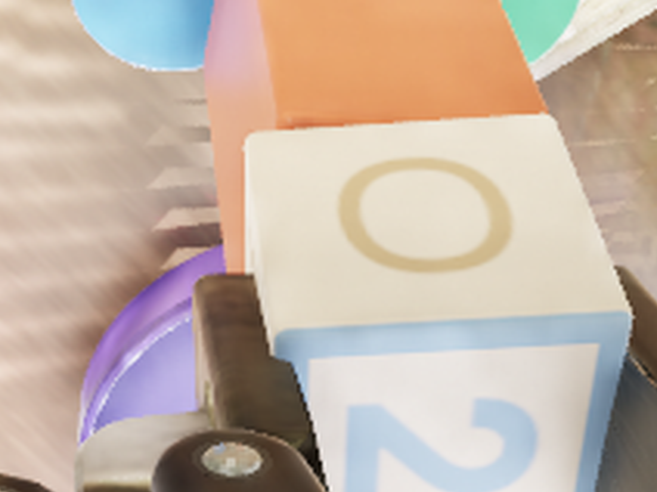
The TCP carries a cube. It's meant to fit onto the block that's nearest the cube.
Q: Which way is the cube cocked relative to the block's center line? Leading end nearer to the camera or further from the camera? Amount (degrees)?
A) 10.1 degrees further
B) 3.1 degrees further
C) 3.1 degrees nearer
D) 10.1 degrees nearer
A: C

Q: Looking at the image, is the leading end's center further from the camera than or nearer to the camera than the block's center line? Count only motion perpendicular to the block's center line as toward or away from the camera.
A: nearer

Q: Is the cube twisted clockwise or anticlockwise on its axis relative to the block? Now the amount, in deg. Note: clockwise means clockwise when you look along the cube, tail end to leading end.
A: 10.6 degrees anticlockwise

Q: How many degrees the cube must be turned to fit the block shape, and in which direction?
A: 10.6° clockwise

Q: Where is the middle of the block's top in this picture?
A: (391, 243)

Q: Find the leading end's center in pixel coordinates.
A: (390, 235)

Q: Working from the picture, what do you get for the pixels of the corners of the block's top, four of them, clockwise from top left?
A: (279, 113), (567, 141), (492, 361), (230, 337)

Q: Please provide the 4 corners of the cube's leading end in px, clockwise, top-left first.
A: (243, 127), (554, 107), (524, 334), (245, 349)

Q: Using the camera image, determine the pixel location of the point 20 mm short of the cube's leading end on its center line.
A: (423, 368)

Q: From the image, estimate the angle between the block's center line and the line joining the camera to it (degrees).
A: 37.7

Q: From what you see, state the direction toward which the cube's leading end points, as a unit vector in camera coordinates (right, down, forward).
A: [0.02, -0.62, 0.78]

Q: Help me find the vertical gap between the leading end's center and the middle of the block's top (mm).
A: 2.4

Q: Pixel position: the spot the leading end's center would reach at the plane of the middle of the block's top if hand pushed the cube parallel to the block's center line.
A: (387, 222)

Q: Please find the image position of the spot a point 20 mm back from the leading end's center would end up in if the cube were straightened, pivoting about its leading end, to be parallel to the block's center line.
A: (422, 360)

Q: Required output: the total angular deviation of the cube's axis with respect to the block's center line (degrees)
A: 3.1
